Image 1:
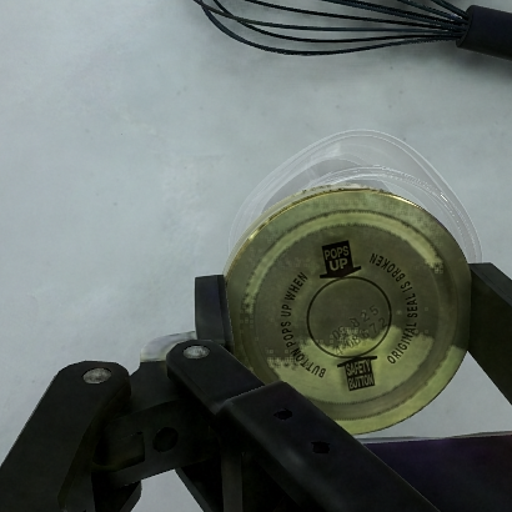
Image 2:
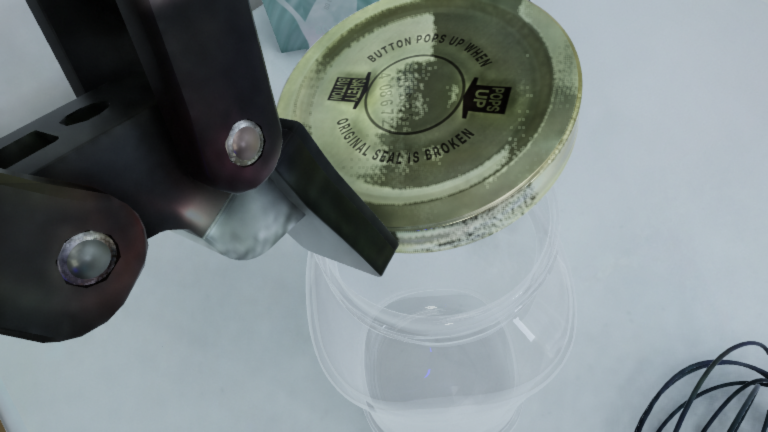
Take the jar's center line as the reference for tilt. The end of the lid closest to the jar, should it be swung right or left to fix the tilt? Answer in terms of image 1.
It should be swung right.
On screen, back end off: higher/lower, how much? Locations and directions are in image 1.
Lower, 6°
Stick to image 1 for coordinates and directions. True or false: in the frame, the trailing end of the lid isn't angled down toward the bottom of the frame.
False
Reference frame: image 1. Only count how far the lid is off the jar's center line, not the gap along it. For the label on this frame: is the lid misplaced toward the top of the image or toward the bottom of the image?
Bottom
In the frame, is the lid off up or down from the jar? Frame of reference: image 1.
down
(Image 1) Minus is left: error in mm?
-10.8 mm
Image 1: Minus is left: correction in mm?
10.8 mm
